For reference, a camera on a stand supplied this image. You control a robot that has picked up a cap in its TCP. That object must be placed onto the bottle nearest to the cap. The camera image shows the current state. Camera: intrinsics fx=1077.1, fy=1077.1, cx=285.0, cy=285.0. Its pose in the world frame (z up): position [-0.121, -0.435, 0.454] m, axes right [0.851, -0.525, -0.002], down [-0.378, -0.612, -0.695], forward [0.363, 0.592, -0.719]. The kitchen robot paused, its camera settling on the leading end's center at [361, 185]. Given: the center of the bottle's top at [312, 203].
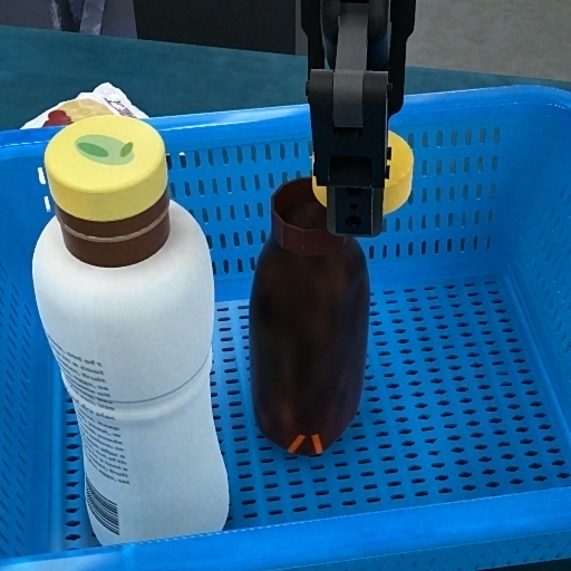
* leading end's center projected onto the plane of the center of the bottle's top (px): [360, 198]
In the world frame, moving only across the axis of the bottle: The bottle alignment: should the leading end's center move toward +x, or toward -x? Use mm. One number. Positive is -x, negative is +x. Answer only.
+19.0
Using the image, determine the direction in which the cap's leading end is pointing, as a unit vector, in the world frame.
[0.01, -0.01, -1.00]
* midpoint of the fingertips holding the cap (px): [358, 182]
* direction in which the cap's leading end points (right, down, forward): [0.02, 0.70, 0.72]
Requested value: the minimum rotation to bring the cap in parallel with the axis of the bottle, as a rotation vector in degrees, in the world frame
[1, 1, 0]
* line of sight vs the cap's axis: 49.4°
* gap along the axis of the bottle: 7.3 mm
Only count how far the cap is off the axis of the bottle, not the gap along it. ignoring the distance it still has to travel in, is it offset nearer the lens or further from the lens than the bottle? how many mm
further from the lens, 4.2 mm
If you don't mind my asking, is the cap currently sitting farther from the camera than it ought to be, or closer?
farther
